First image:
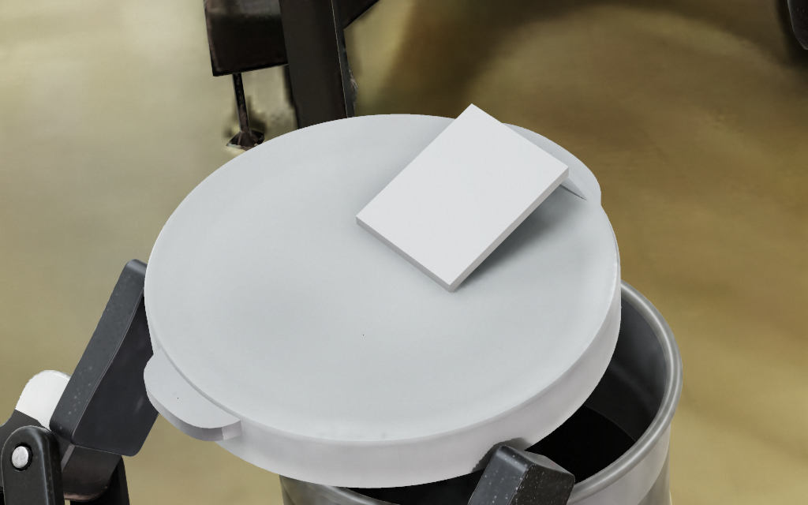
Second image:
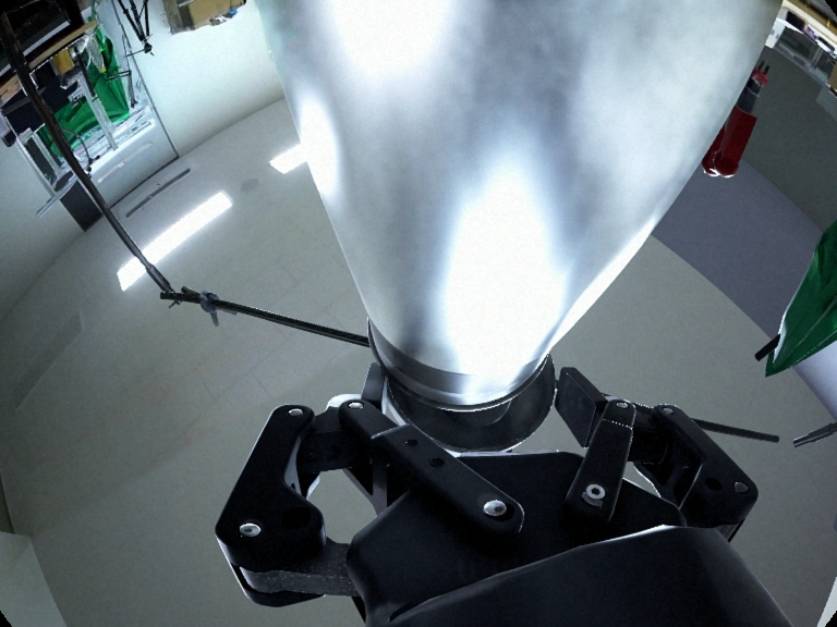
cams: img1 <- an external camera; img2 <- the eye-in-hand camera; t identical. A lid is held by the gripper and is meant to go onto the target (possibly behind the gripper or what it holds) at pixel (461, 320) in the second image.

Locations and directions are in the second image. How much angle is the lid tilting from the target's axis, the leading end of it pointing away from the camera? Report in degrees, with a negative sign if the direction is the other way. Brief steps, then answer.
Leading end at (473, 364)
10 mm back along its center line: (469, 373)
If it were straight, that would be at (470, 372)
The difference has a component of 1.9 px closer to the camera
At about 1.84 px/mm, that's 1.9 / 1.84 = 1.0 mm
Its tail end leans asin(1.0 / 10) = 6° that way, so its leading end points farther from the camera
Answer: 6
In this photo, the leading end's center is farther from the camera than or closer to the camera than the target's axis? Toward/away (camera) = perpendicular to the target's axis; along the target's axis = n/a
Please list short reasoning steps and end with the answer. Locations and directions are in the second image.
The second image: leading end at (473, 364), target at (461, 320)
The first image: leading end at (385, 312), target at (466, 366)
Let g be the gap along the axis, d the offset away from the second image's camera, and s the offset to the right in the second image
s ≈ 10.5 mm
In the second image it looks 19.8 mm out along the axis: 0.5 g - 0.86 d + 0.06 s = 19.8
In the first image it looks 11.3 mm out along the axis: 0.77 g + 0.58 d + 0.27 s = 11.3
Solving: g = 19.3 mm, d = -11.1 mm
Answer: Closer
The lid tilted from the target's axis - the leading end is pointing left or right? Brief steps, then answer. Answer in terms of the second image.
Leading end at (473, 364)
10 mm back along its center line: (469, 373)
If it were straight, that would be at (470, 372)
The difference has a component of 1.4 px left
At about 1.98 px/mm, that's 1.4 / 1.98 = 0.7 mm
Its tail end leans asin(0.7 / 10) = 4° that way, so its leading end points right
Answer: Right
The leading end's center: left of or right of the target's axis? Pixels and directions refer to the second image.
Right
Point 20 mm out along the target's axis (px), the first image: (459, 284)
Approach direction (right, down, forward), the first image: [0.08, 0.80, 0.59]
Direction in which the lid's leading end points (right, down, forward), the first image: [0.06, 0.73, 0.68]
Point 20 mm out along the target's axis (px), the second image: (457, 340)
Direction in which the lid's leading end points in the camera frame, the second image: [0.09, -0.57, -0.82]
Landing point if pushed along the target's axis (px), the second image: (479, 347)
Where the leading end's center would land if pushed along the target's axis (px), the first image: (394, 391)
